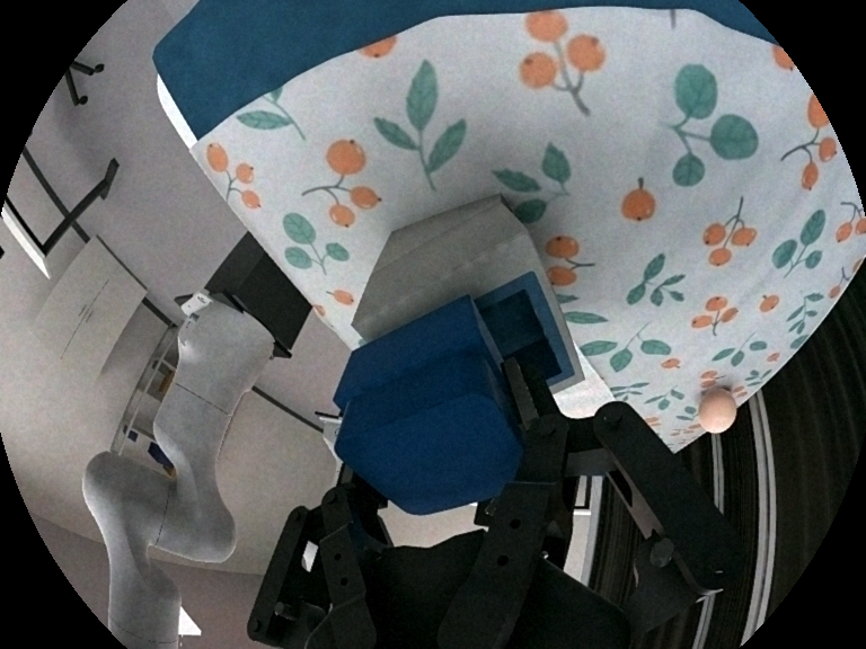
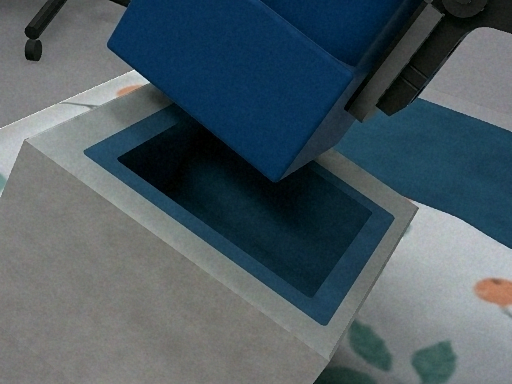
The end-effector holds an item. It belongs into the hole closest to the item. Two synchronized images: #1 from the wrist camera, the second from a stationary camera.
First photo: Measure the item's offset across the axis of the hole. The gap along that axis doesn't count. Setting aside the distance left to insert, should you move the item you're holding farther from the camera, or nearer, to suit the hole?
Farther
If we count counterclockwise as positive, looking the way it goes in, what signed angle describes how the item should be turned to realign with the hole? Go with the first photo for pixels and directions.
3°
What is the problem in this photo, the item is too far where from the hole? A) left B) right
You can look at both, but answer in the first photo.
A
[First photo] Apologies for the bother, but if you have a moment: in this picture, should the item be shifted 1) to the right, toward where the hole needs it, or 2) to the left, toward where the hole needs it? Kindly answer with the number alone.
1
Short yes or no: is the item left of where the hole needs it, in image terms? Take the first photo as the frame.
Yes
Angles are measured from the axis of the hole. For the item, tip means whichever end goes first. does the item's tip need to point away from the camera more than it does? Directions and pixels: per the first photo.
no
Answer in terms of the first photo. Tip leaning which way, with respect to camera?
Away from the camera.
